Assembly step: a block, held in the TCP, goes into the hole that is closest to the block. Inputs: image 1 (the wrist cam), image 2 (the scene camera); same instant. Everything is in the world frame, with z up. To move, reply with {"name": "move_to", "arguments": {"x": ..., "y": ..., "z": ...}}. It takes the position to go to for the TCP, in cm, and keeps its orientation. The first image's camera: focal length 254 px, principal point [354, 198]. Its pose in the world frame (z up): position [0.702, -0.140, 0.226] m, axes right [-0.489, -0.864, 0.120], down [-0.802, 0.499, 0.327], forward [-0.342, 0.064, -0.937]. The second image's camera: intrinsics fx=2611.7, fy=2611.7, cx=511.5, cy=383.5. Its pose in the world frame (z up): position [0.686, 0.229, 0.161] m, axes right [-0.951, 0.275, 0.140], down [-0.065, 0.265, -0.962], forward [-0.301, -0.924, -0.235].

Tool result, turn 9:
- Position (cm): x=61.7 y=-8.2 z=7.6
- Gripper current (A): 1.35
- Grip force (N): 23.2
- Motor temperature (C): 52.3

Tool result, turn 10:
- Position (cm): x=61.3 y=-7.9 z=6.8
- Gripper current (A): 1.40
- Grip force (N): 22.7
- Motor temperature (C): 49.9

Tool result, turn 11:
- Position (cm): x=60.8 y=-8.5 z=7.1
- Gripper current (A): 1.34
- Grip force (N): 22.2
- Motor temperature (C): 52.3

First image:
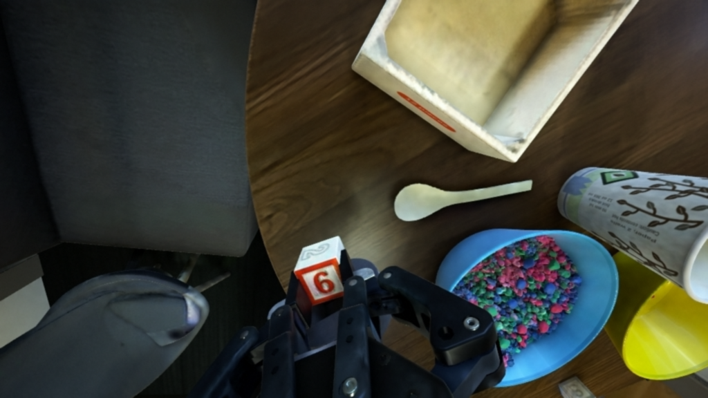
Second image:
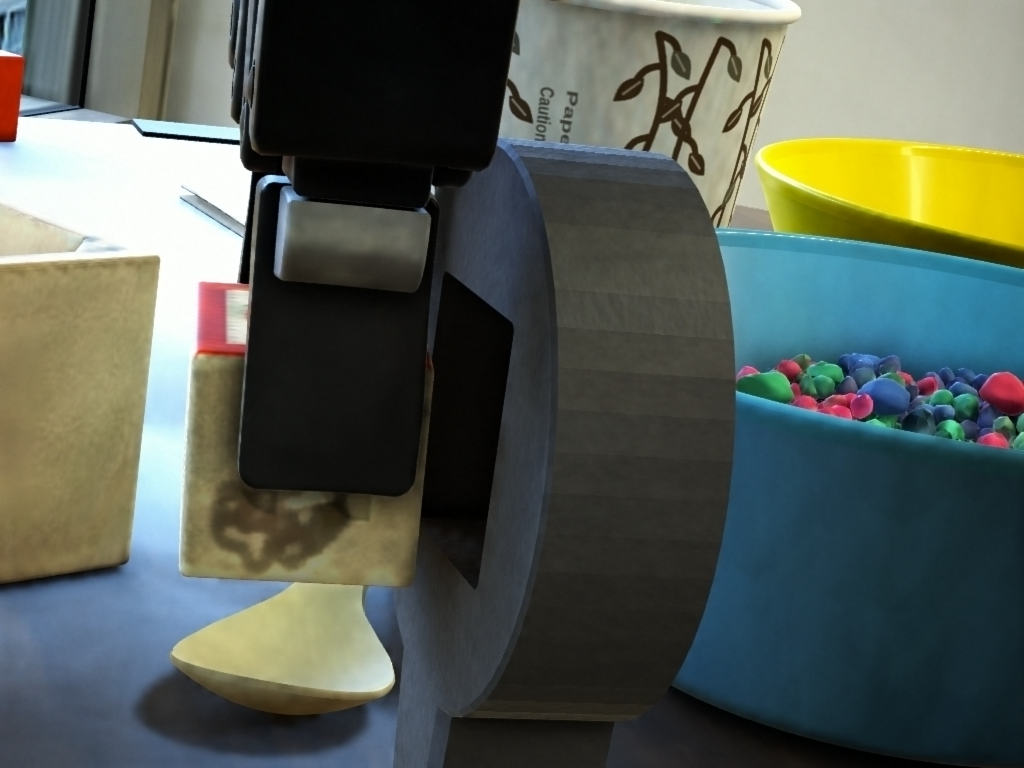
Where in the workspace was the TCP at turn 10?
x=61.3 y=-7.9 z=6.8
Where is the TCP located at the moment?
x=60.8 y=-8.5 z=7.1
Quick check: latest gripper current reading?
1.34 A
